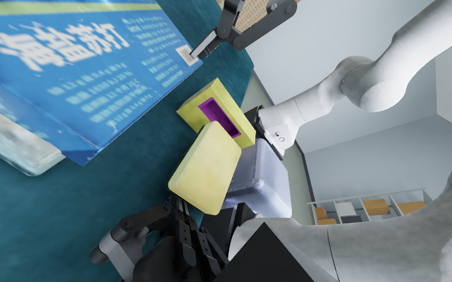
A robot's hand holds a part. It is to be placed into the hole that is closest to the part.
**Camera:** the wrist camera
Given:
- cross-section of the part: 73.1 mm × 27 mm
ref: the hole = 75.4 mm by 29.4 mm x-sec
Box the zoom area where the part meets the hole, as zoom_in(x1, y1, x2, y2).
zoom_in(140, 70, 300, 230)
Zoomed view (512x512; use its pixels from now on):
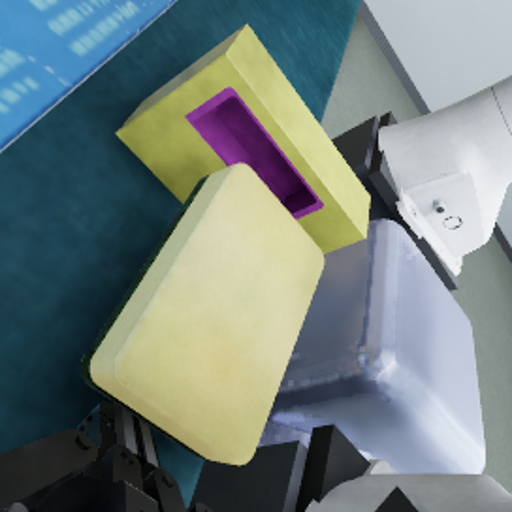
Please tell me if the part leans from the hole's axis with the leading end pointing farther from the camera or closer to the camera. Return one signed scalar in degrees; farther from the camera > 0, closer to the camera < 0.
-11
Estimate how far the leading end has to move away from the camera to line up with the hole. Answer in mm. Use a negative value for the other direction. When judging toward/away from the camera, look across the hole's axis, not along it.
-6.0
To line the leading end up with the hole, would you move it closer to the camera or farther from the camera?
Closer
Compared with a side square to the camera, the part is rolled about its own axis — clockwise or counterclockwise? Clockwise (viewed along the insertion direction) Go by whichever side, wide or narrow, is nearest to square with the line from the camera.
Clockwise
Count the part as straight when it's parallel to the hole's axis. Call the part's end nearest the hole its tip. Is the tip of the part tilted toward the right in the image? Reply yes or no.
yes
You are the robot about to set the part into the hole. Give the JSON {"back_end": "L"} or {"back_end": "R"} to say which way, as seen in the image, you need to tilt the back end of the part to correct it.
{"back_end": "R"}
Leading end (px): (269, 214)
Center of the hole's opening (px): (257, 163)
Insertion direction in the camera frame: [0.20, -0.65, 0.73]
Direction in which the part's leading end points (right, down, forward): [0.35, -0.73, 0.59]
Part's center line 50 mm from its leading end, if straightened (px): (244, 287)
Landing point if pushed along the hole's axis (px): (280, 181)
